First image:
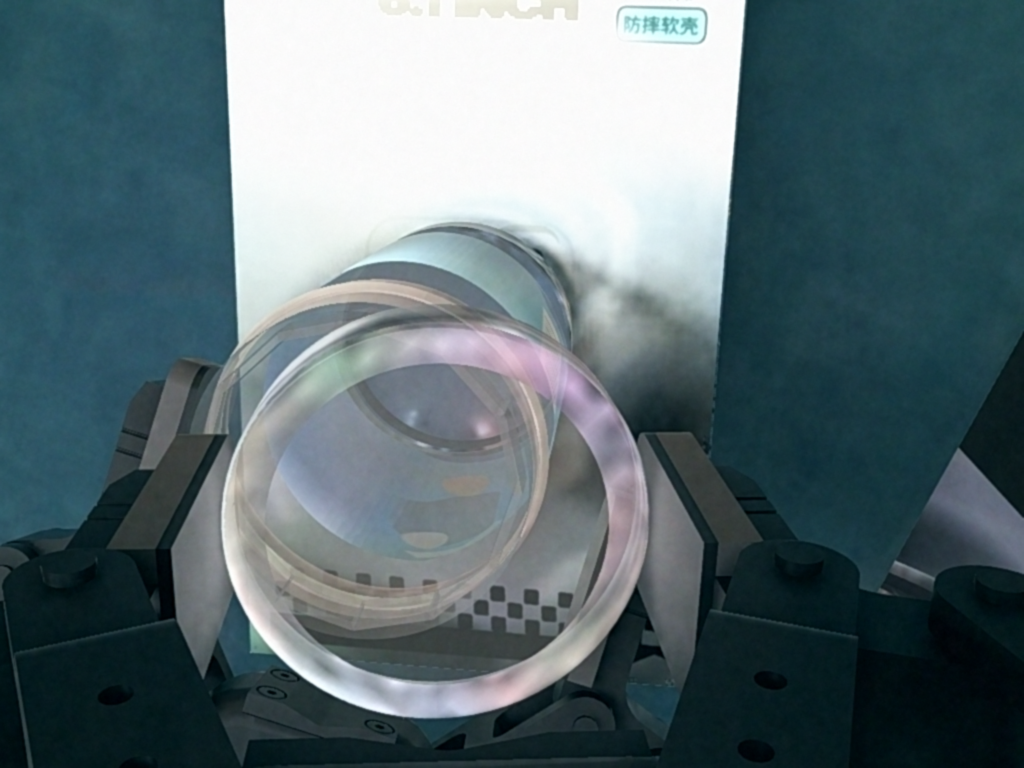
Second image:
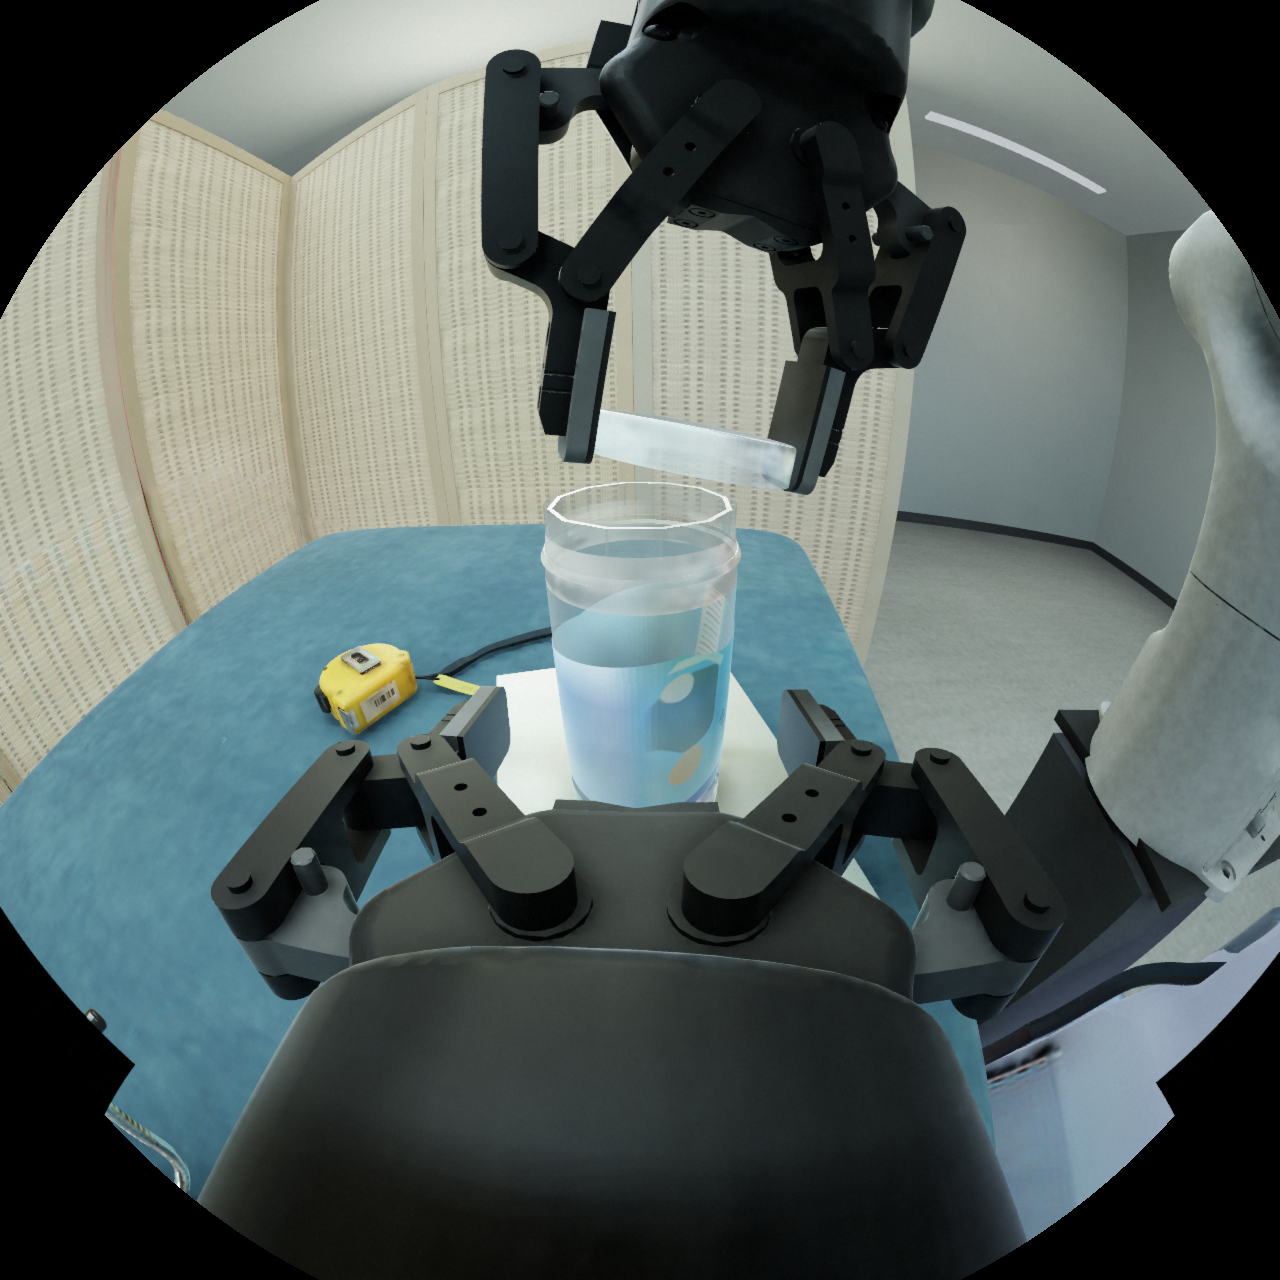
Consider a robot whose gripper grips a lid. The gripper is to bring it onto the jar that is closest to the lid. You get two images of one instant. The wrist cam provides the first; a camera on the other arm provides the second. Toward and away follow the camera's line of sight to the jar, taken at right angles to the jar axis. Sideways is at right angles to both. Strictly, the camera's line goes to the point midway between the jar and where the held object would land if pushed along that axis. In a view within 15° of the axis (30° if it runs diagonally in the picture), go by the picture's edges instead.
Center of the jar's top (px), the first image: (355, 476)
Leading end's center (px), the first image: (438, 501)
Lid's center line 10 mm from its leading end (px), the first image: (439, 528)
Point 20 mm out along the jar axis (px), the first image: (319, 529)
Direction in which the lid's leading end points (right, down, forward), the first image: [-0.09, -0.25, 0.96]
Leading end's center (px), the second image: (688, 462)
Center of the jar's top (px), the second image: (639, 500)
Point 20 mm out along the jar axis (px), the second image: (637, 427)
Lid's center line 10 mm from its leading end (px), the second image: (694, 427)
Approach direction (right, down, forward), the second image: [0.01, 0.86, 0.51]
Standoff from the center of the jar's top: 9.7 mm
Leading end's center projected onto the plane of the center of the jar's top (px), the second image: (687, 497)
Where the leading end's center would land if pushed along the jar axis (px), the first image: (449, 477)

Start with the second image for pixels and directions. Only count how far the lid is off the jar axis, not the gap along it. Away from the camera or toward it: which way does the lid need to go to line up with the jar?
toward

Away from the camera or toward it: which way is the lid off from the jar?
away

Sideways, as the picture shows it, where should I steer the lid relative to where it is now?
Further left

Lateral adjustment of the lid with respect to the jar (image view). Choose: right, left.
Left

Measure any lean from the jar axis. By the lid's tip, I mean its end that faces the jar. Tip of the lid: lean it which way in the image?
Right

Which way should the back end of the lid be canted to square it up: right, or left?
It should be canted left.

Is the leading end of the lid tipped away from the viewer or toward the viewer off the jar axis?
Toward

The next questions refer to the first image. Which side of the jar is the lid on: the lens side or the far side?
the lens side

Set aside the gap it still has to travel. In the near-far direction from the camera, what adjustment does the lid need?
Move it farther from the camera.
